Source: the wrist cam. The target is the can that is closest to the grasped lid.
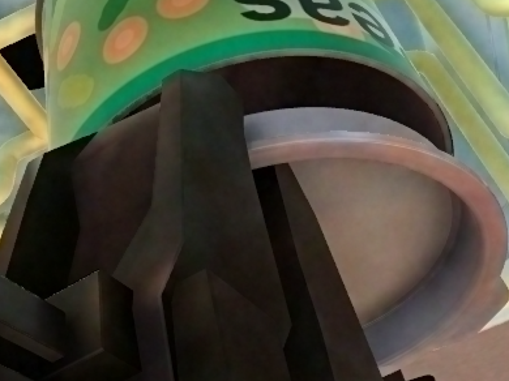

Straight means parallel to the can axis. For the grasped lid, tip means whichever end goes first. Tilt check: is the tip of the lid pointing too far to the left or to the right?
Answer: right

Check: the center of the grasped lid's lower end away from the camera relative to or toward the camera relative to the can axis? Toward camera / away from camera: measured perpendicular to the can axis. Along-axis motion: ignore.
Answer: away

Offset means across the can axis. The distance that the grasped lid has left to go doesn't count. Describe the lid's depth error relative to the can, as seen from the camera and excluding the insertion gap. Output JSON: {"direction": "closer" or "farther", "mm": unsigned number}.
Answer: {"direction": "farther", "mm": 4}

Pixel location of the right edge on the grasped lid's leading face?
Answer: [460, 197]

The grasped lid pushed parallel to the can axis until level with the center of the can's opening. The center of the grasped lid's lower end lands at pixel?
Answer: [272, 227]

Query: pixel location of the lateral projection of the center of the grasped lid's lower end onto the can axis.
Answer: [266, 231]

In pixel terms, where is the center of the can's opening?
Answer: [260, 213]

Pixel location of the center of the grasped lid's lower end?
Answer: [277, 245]

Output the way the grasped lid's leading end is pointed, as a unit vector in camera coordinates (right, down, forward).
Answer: [-0.15, -0.68, 0.72]

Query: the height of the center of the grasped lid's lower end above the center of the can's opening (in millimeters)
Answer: 4 mm
